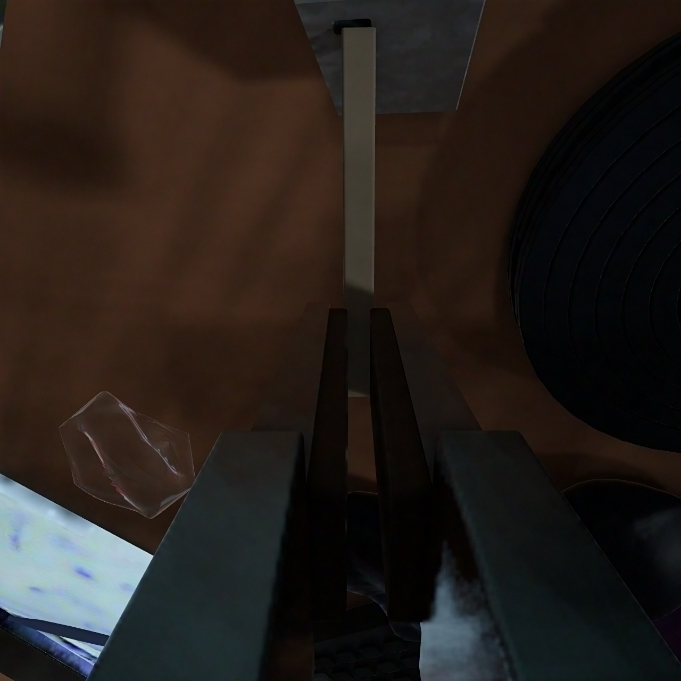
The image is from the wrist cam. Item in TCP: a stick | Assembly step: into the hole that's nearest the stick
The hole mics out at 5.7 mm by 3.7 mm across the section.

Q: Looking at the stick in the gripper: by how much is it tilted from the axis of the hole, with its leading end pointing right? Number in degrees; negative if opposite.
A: -1

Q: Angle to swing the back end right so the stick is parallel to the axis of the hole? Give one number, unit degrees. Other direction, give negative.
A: -1

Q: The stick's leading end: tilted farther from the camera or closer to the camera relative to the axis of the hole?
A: Closer

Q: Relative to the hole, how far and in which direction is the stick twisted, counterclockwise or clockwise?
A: It's twisted 8° clockwise.

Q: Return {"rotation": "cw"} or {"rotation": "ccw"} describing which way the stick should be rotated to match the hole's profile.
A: {"rotation": "ccw"}

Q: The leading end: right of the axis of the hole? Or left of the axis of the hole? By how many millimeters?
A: Right, 0.9 mm

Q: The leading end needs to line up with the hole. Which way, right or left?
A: Left

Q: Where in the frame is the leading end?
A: [358, 31]

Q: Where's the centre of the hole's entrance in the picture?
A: [352, 26]

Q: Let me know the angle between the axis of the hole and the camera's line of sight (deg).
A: 62°

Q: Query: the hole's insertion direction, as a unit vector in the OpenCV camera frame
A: [0.01, -1.00, -0.10]

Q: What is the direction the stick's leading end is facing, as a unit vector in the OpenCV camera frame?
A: [-0.01, -0.97, -0.24]

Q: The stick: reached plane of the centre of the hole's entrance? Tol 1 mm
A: Yes

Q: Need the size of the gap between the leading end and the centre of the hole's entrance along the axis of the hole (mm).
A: 0.5 mm

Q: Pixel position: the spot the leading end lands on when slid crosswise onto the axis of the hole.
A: [351, 30]

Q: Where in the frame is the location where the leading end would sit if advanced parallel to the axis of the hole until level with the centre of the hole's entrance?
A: [358, 27]
